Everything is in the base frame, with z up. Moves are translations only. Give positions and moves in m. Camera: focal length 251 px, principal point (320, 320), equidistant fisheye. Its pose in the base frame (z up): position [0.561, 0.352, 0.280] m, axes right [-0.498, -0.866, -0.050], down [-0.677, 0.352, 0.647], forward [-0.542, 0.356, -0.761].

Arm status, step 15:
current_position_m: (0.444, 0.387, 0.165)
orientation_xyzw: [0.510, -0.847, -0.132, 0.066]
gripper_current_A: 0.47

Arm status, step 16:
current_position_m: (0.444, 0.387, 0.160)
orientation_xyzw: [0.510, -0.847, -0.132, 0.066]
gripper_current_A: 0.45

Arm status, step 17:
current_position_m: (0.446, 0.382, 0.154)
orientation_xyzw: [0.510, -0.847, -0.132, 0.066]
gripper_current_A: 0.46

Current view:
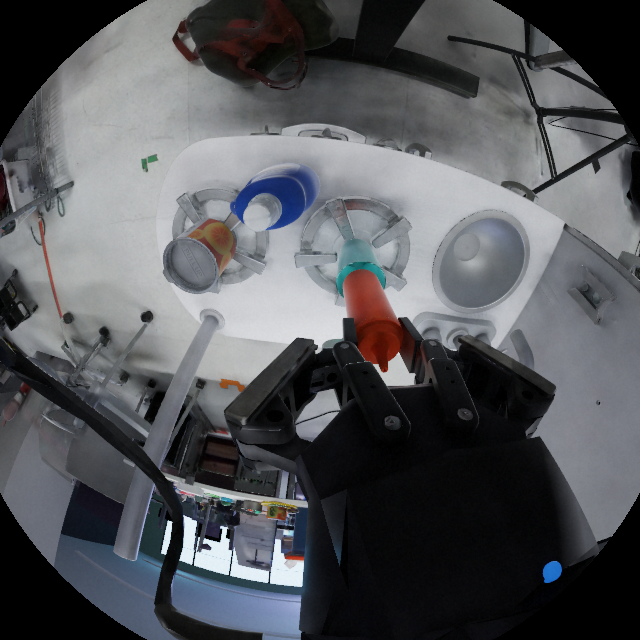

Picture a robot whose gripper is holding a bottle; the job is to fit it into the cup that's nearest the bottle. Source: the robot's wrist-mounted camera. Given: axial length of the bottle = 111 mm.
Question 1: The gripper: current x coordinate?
0.446
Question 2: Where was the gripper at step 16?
(0.444, 0.387, 0.160)
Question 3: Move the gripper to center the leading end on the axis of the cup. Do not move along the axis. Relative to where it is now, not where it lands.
(0.000, 0.000, 0.000)
